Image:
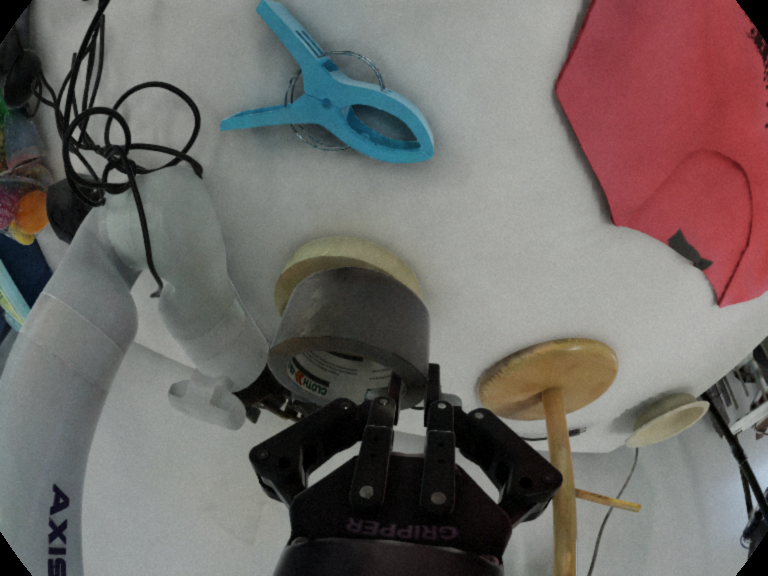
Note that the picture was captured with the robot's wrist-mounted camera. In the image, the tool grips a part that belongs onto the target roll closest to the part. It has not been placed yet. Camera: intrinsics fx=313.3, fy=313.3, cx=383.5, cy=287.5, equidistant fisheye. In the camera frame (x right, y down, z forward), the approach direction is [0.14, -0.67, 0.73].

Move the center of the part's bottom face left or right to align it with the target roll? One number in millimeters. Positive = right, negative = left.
-10.4
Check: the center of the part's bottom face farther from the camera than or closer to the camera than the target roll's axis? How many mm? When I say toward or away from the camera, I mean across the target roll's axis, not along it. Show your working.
Leading end at (358, 319), target roll at (344, 317)
Gap along the axis ≈ 11.6 mm
Pushed straight on, it lands at (361, 308)
Its miss has a component of 13.2 px closer to the camera
Scale that way ≈ 0.87 px/mm
Offset = 13.2 / 0.87 = 15.2 mm
Final answer: 15.2 mm closer
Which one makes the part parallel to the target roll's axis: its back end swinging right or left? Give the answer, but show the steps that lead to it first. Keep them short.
Leading end at (358, 319)
50 mm back along its center line: (345, 382)
If it were straight, that would be at (343, 380)
The difference has a component of 2.9 px right
At about 1.62 px/mm, that's 2.9 / 1.62 = 1.8 mm
Its back end leans asin(1.8 / 50) = 2° that way, so its leading end points left
Final answer: Left
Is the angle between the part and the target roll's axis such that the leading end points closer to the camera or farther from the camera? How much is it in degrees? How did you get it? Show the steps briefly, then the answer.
Leading end at (358, 319)
50 mm back along its center line: (345, 382)
If it were straight, that would be at (343, 380)
The difference has a component of 2.0 px farther from the camera
At about 0.76 px/mm, that's 2.0 / 0.76 = 2.6 mm
Its back end leans asin(2.6 / 50) = 3° that way, so its leading end points closer to the camera
Final answer: 3° closer
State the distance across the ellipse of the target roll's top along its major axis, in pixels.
150
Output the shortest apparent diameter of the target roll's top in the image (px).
99
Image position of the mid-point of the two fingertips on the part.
(416, 376)
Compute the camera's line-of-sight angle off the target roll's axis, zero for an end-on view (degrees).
50
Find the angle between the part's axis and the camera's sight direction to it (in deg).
53
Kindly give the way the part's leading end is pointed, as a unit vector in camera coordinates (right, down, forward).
[0.12, -0.72, 0.68]
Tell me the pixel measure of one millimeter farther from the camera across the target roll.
0.8
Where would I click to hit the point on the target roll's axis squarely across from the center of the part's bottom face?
(341, 328)
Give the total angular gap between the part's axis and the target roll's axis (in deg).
4
